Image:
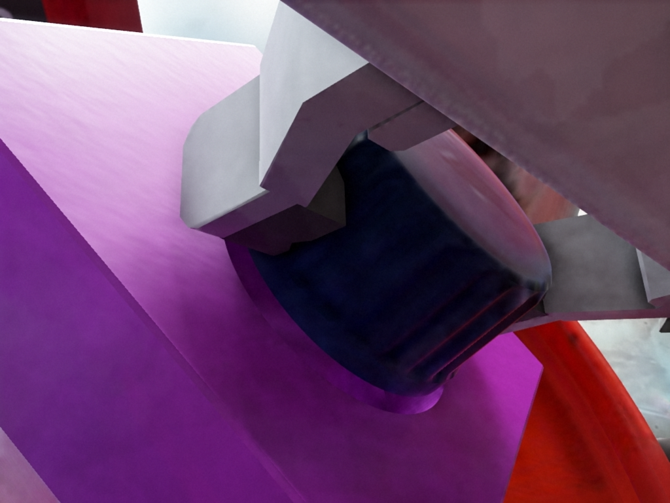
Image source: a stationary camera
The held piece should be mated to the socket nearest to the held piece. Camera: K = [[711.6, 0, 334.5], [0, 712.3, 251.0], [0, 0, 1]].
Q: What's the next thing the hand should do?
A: It's lined up and straight, so push it straight in.
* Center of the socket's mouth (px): (341, 287)
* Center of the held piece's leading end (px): (349, 276)
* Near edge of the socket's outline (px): (283, 341)
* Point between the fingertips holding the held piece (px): (352, 253)
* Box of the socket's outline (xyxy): [222, 178, 445, 414]
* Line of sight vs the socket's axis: 64°
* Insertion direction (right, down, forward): [-0.65, 0.63, 0.42]
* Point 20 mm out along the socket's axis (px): (421, 212)
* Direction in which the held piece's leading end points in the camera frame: [-0.66, 0.62, 0.41]
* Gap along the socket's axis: 2 mm
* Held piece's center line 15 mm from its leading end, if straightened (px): (409, 220)
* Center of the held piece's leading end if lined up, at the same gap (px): (350, 278)
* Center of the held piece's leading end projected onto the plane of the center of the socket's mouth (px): (340, 284)
